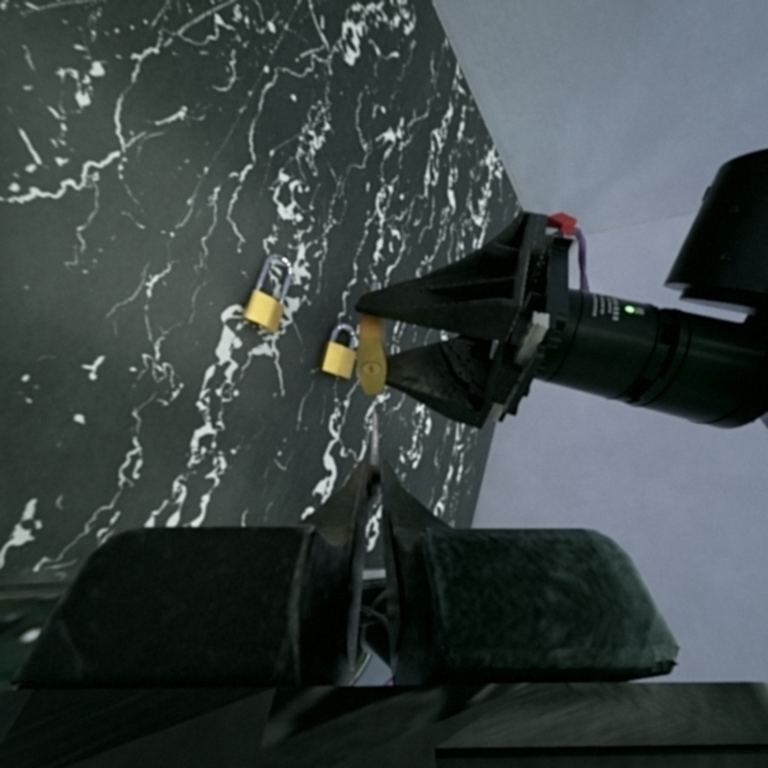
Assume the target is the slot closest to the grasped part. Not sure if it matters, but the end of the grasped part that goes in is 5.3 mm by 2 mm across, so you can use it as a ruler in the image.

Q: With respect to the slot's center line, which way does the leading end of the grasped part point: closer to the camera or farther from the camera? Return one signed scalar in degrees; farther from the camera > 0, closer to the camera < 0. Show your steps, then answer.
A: If it were straight, the grasped part would be seen about 56° from end-on
It's seen about 78° from end-on
Its back end leans 78 - 56 = 22° farther from the camera, so its leading end points closer to the camera
Answer: -22
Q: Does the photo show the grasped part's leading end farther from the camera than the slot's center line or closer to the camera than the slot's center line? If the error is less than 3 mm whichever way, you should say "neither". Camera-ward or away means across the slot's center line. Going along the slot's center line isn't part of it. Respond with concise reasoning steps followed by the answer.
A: Leading end at (375, 409), slot at (371, 369)
Gap along the axis ≈ 32.3 mm
Pushed straight in, it lands at (376, 357)
Its miss has a component of 11.6 px closer to the camera
Scale that way ≈ 1.24 px/mm
Offset = 11.6 / 1.24 = 9.4 mm
Answer: Closer
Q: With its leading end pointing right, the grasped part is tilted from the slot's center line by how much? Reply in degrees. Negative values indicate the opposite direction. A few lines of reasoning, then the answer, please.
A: Leading end at (375, 409)
30 mm back along its center line: (374, 476)
If it were straight, that would be at (373, 470)
The difference has a component of 1.0 px right
At about 2.37 px/mm, that's 1.0 / 2.37 = 0.4 mm
Its back end leans asin(0.4 / 30) = 1° that way, so its leading end points left
Answer: -1
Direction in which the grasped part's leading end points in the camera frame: [0.01, -0.96, 0.28]
